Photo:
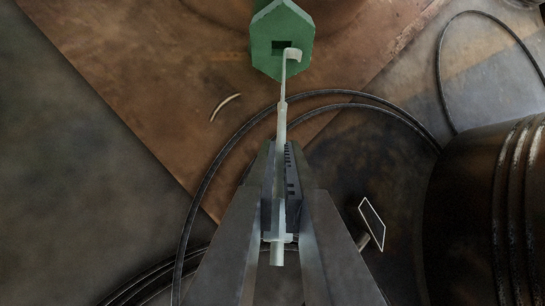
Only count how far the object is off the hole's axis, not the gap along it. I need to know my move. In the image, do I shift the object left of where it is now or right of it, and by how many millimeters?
Left of it, 9 mm
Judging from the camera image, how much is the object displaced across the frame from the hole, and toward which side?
9 mm toward the right
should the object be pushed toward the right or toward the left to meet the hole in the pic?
toward the left
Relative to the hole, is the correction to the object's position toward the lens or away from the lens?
Away from the lens
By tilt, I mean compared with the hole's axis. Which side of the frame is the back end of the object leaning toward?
Left
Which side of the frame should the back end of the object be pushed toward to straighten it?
Right
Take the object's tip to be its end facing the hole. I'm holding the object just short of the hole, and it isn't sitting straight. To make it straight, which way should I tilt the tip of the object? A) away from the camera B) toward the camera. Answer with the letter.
A
